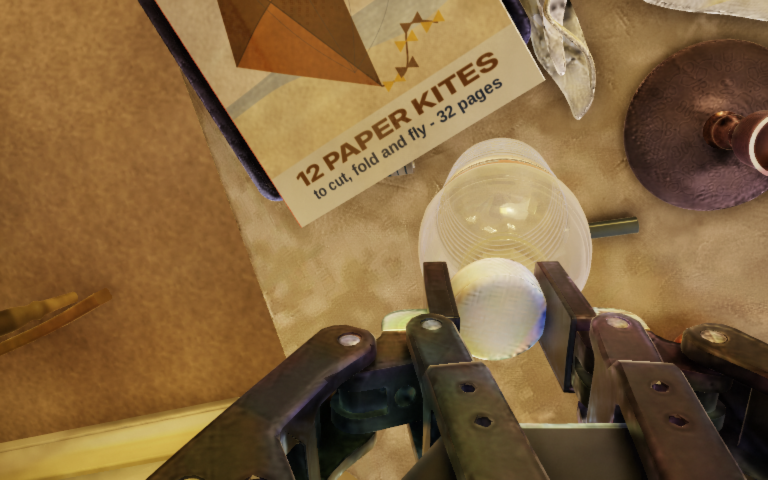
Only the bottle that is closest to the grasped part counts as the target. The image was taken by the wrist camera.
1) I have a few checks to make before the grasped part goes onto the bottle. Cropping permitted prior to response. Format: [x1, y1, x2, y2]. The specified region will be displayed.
[400, 190, 570, 360]
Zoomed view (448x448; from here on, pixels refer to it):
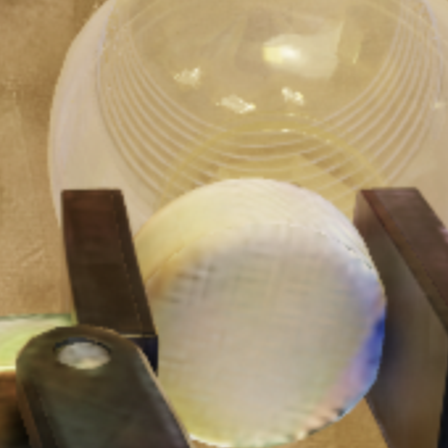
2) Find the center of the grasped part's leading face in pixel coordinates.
(241, 293)
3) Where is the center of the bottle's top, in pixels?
(275, 267)
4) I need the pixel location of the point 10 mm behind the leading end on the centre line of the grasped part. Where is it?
(257, 340)
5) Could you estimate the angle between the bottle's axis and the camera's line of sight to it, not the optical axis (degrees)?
20°
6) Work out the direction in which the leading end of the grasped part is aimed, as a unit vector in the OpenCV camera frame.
[0.00, -0.41, 0.91]
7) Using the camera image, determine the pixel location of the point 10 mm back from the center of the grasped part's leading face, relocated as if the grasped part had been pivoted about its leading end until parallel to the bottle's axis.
(241, 327)
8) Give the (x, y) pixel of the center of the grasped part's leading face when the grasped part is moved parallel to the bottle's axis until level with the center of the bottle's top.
(241, 273)
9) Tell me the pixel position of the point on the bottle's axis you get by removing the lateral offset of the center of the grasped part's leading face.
(276, 287)
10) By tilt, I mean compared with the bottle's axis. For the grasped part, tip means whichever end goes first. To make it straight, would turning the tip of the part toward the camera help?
No
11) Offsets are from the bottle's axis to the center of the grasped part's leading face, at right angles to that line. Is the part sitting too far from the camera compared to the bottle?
Yes
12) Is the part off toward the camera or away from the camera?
away from the camera
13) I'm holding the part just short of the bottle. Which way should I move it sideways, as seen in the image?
Right.
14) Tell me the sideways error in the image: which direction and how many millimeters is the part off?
Left, 3.8 mm
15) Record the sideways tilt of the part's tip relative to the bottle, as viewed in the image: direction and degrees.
Left, 10°
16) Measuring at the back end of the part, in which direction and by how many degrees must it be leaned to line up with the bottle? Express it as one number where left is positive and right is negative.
+10°
